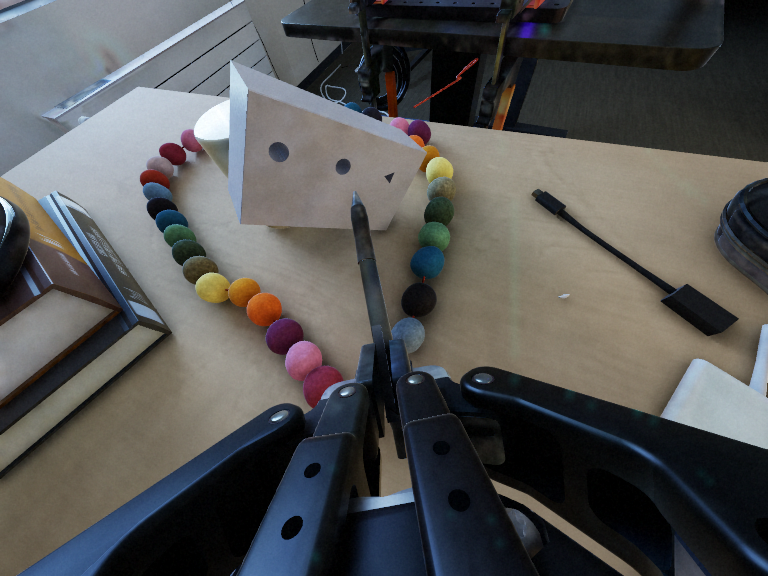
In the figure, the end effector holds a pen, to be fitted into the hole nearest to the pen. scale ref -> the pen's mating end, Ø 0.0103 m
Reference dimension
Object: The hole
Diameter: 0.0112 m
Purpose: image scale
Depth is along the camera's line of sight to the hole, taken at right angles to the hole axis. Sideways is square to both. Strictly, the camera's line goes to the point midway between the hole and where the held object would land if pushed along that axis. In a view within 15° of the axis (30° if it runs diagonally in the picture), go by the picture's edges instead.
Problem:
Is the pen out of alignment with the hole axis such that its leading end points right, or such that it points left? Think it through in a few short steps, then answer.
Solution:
Leading end at (354, 192)
50 mm back along its center line: (368, 262)
If it were straight, that would be at (395, 245)
The difference has a component of 32.3 px left
At about 1.83 px/mm, that's 32.3 / 1.83 = 17.7 mm
Its rear end leans asin(17.7 / 50) = 21° that way, so its leading end points right
=> Right

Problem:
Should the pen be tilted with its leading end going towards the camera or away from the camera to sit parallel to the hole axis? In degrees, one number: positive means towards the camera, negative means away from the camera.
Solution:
-2

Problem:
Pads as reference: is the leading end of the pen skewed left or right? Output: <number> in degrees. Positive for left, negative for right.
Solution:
1

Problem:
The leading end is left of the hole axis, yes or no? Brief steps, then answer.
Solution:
Leading end at (354, 192), hole at (343, 166)
Gap along the axis ≈ 27.6 mm
Pushed straight in, it lands at (337, 168)
Its miss has a component of 5.9 px left
Scale that way ≈ 1.49 px/mm
Offset = 5.9 / 1.49 = 4.0 mm
=> Yes
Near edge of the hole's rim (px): (338, 160)
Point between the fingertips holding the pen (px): (387, 361)
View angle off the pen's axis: 48 degrees
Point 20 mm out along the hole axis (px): (355, 183)
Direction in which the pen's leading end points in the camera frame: [-0.19, -0.92, 0.34]
